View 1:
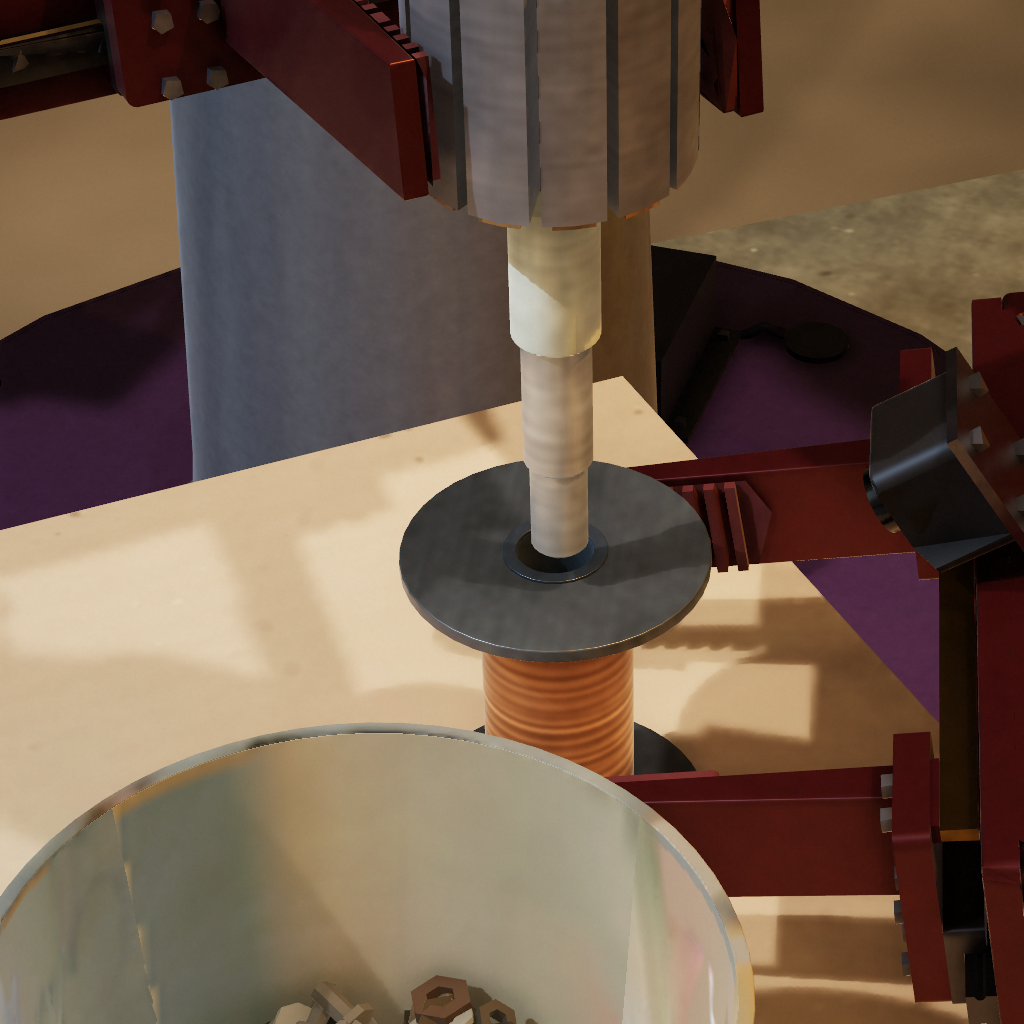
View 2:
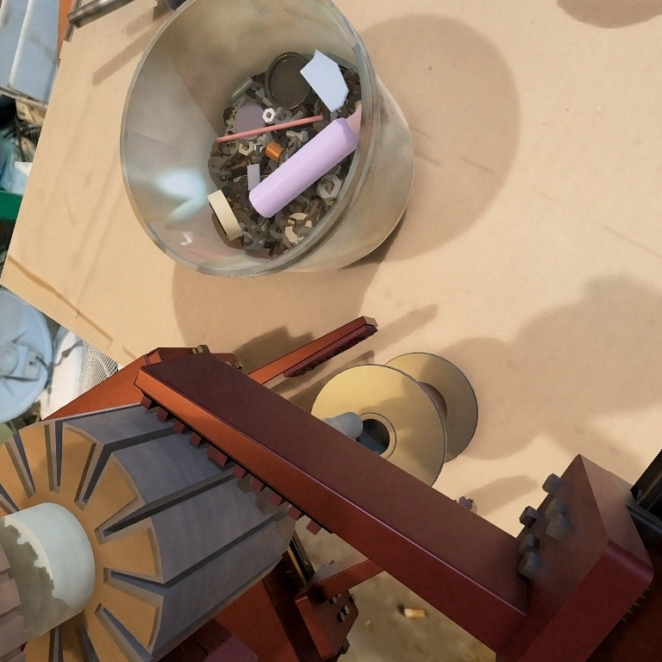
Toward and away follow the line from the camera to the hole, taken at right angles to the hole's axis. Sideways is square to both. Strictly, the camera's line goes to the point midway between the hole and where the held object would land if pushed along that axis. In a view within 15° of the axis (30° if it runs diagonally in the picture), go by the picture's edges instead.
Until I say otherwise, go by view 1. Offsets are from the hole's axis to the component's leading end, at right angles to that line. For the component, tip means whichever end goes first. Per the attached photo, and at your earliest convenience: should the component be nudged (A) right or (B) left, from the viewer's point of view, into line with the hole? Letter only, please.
B

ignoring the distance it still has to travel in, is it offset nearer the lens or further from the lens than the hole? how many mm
nearer the lens, 8 mm

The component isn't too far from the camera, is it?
No, it isn't.

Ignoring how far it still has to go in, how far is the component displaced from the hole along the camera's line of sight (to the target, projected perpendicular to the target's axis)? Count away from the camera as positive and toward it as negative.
-8 mm
